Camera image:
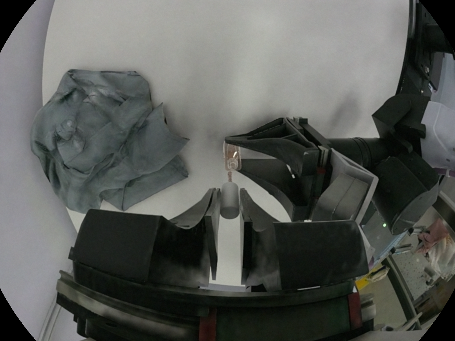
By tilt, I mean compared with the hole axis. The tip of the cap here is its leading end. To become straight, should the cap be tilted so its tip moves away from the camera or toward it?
It should be tilted so its tip moves away from the camera.

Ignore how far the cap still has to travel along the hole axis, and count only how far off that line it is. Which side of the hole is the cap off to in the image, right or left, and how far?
Left, 3.0 mm

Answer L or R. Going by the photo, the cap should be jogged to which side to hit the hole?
R

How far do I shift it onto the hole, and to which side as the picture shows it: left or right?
3.0 mm to the right

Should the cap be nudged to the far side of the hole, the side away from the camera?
Yes

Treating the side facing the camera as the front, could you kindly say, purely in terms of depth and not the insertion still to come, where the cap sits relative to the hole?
In front of it
